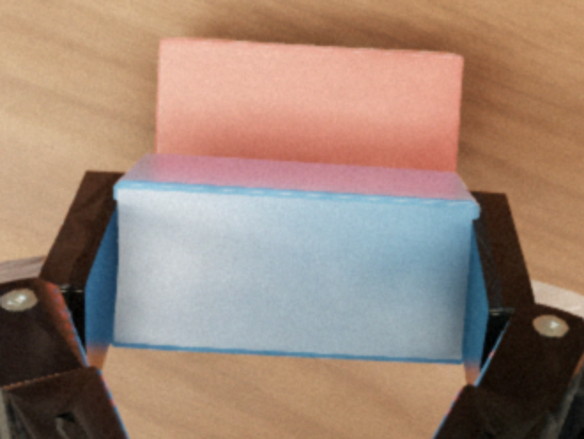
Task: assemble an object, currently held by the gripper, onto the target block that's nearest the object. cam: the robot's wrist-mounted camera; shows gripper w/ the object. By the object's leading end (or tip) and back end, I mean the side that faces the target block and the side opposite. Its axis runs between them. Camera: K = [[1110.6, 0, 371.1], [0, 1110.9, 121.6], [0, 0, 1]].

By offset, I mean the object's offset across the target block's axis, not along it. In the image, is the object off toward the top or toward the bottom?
Bottom

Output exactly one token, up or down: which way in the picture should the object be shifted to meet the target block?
up

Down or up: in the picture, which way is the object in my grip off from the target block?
down

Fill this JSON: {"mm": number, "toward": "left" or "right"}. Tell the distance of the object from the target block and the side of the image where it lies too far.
{"mm": 1.6, "toward": "left"}

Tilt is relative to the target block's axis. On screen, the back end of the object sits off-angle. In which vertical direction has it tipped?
Down

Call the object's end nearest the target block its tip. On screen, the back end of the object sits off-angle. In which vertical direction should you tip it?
Up

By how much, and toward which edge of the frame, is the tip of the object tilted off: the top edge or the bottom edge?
2° toward the top edge
